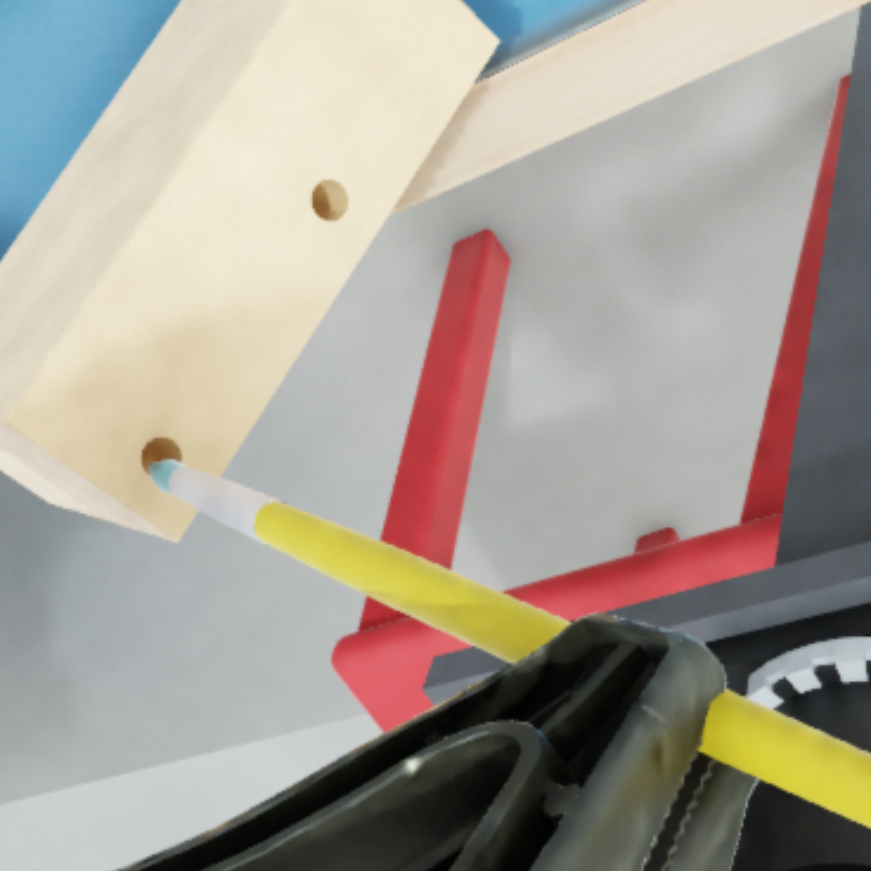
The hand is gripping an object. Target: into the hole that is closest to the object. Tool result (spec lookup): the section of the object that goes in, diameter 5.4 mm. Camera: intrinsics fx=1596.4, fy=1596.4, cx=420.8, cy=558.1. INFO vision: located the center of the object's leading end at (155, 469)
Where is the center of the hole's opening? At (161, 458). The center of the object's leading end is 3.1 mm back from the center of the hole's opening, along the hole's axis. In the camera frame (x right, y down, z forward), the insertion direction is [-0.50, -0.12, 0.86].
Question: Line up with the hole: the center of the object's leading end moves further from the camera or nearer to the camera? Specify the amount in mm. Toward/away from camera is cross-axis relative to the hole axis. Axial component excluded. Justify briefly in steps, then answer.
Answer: Leading end at (155, 469), hole at (161, 458)
Gap along the axis ≈ 3.1 mm
Pushed straight in, it lands at (147, 468)
Its miss has a component of 11.8 px nearer to the camera
Scale that way ≈ 6.64 px/mm
Offset = 11.8 / 6.64 = 1.8 mm
So: 1.8 mm further
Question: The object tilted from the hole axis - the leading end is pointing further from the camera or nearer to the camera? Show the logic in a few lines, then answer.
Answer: If it were straight, the object would be seen about 21° from end-on
It's seen about 20° from end-on
Its back end leans 21 - 20 = 1° nearer to the camera, so its leading end points further from the camera
So: further
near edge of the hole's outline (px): (141, 454)
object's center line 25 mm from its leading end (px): (217, 497)
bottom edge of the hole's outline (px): (157, 479)
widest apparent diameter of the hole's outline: 43 px
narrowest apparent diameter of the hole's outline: 40 px
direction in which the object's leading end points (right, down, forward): [-0.46, -0.19, 0.87]
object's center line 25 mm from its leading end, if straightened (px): (225, 484)
